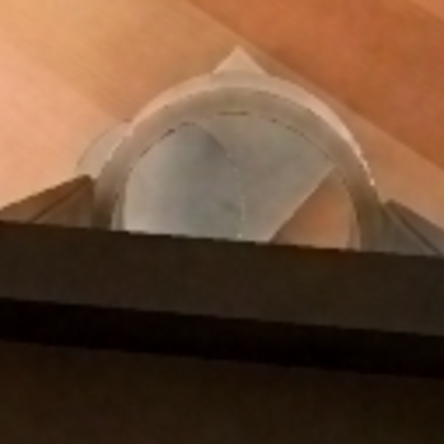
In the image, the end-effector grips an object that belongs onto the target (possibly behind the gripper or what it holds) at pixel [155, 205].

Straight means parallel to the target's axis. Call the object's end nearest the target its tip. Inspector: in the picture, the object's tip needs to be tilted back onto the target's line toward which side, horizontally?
Left
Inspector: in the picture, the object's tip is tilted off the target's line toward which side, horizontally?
Right
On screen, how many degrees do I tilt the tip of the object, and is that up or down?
20°, down
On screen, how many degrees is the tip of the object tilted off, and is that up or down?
20°, up
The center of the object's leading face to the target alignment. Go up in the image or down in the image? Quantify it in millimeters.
Up, 2.7 mm
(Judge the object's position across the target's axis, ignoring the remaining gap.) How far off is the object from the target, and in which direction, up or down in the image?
2.7 mm down
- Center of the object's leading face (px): [236, 212]
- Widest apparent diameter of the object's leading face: 290 px
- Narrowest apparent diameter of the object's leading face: 274 px
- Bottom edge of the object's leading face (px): [238, 360]
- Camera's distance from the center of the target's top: 19.1 cm
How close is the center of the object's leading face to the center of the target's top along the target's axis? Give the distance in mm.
Unclear when looking along the axis: roughly 14 to 34 mm. A side view would help.
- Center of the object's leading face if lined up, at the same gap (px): [159, 191]
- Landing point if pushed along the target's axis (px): [225, 224]
